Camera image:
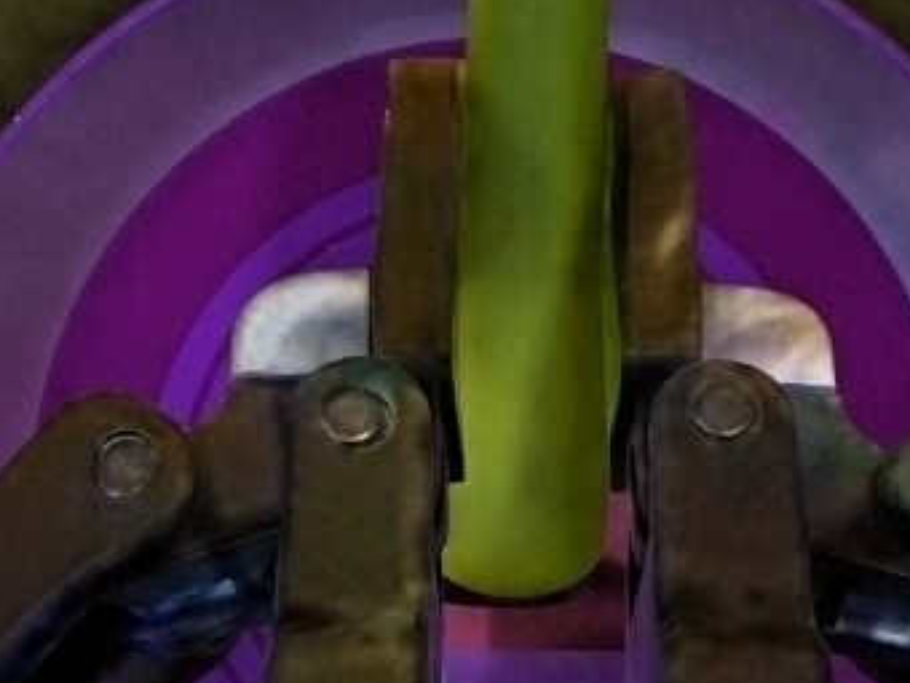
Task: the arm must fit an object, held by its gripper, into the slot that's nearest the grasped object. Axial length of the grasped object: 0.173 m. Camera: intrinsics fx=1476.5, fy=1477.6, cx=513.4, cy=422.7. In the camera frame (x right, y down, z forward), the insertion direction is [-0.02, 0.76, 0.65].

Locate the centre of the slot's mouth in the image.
[497, 575]
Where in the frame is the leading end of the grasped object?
[511, 590]
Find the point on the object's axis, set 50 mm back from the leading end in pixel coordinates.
[528, 266]
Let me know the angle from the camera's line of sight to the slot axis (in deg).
44°
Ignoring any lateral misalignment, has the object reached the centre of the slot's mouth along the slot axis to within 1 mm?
Yes
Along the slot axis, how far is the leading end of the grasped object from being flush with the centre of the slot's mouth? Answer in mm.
0.2 mm
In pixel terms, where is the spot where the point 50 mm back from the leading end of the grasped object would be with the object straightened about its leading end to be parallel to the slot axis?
[520, 270]
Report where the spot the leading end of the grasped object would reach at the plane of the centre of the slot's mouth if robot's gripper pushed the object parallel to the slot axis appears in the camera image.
[511, 591]
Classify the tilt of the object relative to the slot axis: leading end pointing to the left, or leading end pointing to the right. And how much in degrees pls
Left, 1°
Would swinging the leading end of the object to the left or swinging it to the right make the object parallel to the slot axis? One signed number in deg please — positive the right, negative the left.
1
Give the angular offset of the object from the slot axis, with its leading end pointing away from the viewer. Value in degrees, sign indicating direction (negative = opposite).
-1
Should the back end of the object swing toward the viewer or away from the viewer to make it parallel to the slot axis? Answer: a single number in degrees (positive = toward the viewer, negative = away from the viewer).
1
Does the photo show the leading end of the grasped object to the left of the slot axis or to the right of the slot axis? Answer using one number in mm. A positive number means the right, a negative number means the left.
1.9
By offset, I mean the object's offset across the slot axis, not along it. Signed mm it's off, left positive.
-1.9 mm
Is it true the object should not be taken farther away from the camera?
No
